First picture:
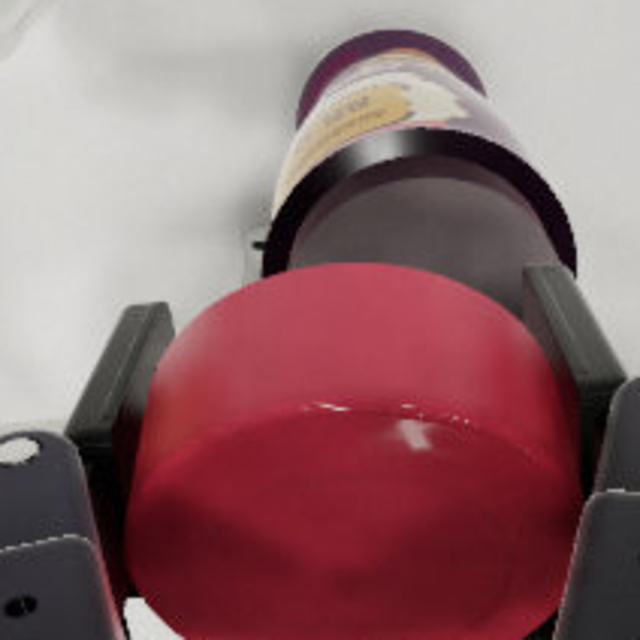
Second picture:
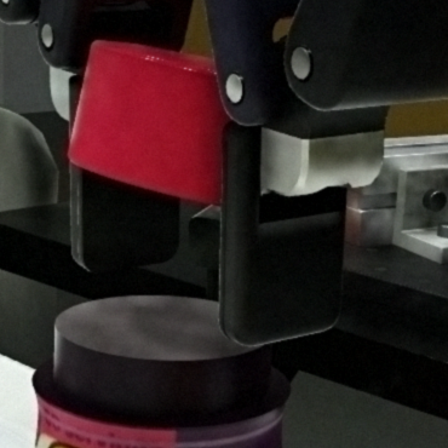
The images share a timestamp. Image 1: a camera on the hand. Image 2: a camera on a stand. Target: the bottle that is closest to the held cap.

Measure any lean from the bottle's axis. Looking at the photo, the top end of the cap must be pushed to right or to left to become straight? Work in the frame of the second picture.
left

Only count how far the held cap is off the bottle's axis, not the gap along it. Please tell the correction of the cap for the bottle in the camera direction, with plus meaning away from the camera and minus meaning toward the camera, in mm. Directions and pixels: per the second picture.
+9 mm

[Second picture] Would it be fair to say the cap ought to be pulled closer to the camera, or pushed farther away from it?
pushed

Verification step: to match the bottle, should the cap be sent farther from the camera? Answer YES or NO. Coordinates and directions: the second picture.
YES

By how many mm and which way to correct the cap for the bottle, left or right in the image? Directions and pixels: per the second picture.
6 mm left

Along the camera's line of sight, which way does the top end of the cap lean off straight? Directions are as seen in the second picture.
Away from the camera
